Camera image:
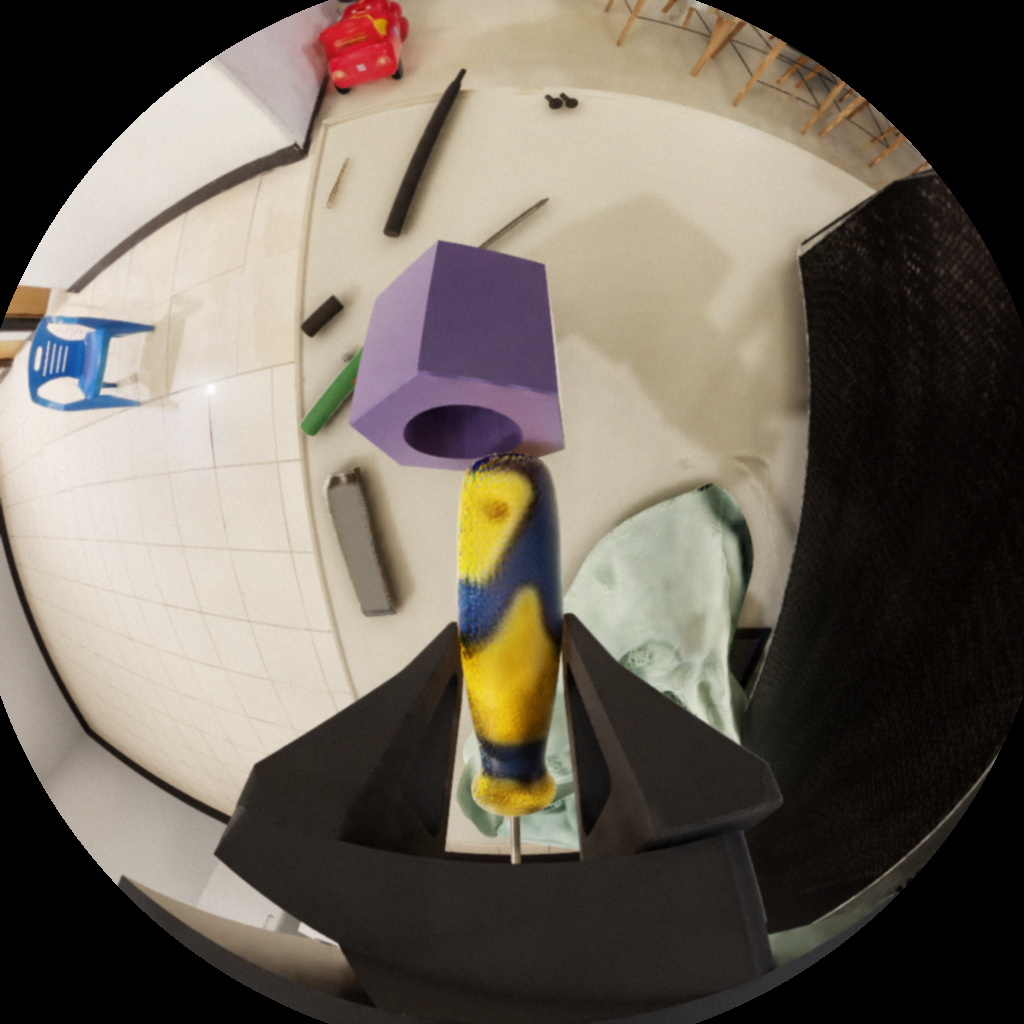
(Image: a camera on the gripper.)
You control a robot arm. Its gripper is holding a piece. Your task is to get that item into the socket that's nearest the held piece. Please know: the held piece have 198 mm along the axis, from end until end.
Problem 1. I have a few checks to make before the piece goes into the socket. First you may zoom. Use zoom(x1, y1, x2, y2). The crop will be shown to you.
zoom(280, 290, 850, 860)
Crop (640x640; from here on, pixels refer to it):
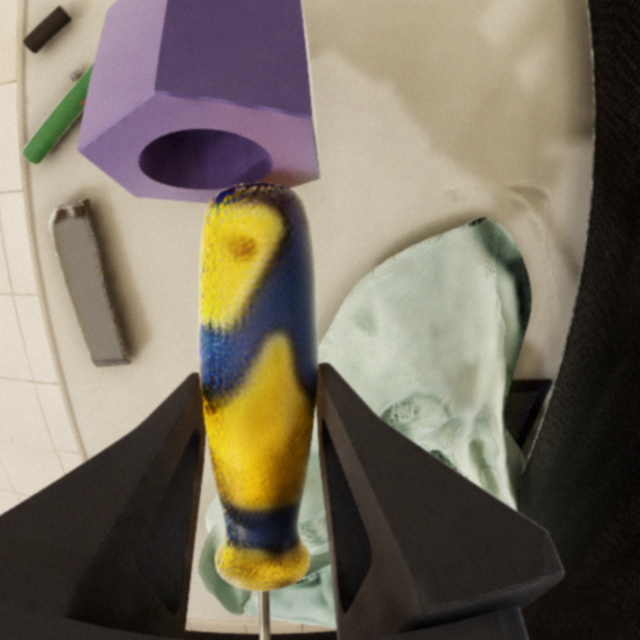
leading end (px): (255, 191)
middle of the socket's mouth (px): (205, 164)
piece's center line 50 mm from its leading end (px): (259, 380)
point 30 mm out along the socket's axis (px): (202, 288)
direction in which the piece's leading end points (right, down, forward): [-0.02, -0.98, 0.17]
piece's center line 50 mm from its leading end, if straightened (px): (259, 381)
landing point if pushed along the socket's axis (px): (255, 186)

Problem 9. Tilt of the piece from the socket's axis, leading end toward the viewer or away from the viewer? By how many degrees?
toward, 4°

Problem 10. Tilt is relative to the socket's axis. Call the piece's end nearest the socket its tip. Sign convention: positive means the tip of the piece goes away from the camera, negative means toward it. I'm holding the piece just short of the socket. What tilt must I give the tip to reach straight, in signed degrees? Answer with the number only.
4

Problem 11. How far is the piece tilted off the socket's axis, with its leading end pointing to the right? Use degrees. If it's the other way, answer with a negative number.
0

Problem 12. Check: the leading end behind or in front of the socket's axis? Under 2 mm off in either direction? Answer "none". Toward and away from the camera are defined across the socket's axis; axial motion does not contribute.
behind

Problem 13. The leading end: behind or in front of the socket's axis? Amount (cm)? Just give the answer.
behind, 1.41 cm

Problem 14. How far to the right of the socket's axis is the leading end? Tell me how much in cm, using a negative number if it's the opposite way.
1.29

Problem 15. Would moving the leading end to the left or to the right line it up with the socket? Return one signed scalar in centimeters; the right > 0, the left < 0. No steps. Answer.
-1.29
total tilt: 4°
